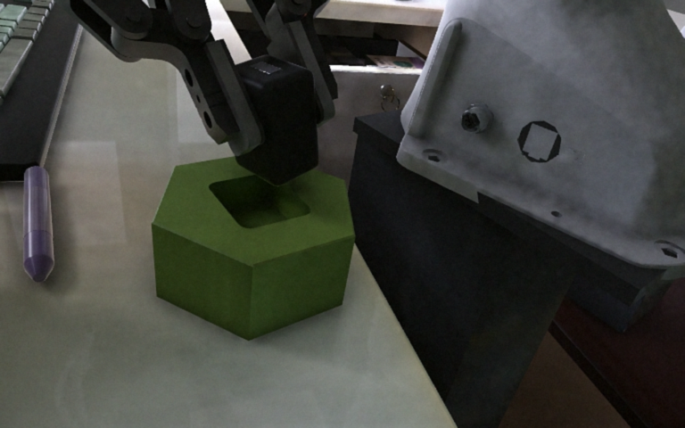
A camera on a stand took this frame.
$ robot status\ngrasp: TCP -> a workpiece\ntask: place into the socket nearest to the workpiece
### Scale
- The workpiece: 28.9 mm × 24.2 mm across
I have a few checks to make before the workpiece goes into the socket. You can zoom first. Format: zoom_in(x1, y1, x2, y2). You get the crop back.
zoom_in(190, 40, 450, 300)
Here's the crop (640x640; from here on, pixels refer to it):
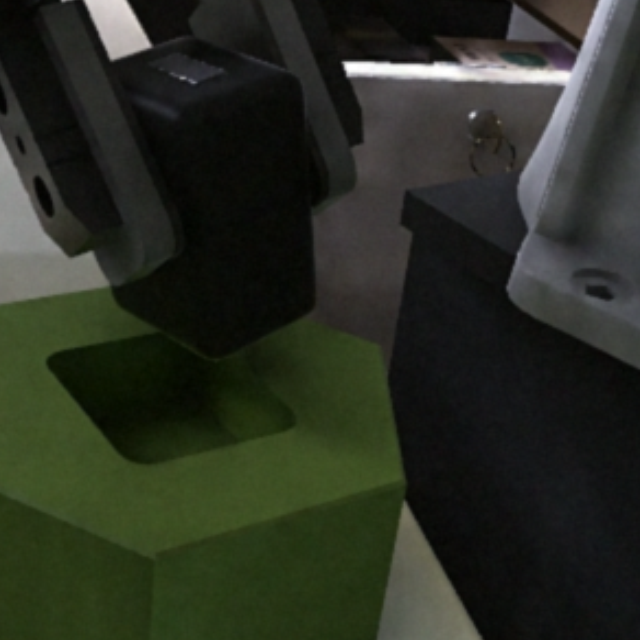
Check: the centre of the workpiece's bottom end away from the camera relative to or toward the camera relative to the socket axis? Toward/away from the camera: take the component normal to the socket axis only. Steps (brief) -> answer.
Leading end at (216, 312), socket at (170, 389)
Gap along the axis ≈ 5.7 mm
Pushed straight in, it lands at (214, 341)
Its miss has a component of 51.3 px away from the camera
Scale that way ≈ 3.12 px/mm
Offset = 51.3 / 3.12 = 16.4 mm
=> away
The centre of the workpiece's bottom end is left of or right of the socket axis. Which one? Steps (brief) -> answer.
Leading end at (216, 312), socket at (170, 389)
Gap along the axis ≈ 5.7 mm
Pushed straight in, it lands at (214, 341)
Its miss has a component of 39.7 px right
Scale that way ≈ 6.17 px/mm
Offset = 39.7 / 6.17 = 6.4 mm
=> right
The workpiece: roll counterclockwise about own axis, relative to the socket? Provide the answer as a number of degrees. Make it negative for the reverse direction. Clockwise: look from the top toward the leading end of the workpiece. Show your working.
Across its leading end, its midline runs from (161, 339) to (267, 286)
Matched to the socket, that would run from (155, 334) to (274, 291)
So it's rolled about 10° counterclockwise
=> +10
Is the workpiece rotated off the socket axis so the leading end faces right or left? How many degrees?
right, 10°
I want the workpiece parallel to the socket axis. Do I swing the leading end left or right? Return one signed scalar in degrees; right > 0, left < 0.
-10
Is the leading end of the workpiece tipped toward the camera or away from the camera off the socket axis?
away
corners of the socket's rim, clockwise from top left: (37, 355), (201, 323), (307, 425), (132, 470)
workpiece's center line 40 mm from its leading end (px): (188, 80)
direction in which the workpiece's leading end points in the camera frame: [0.03, 0.80, 0.60]
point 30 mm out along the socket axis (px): (181, 214)
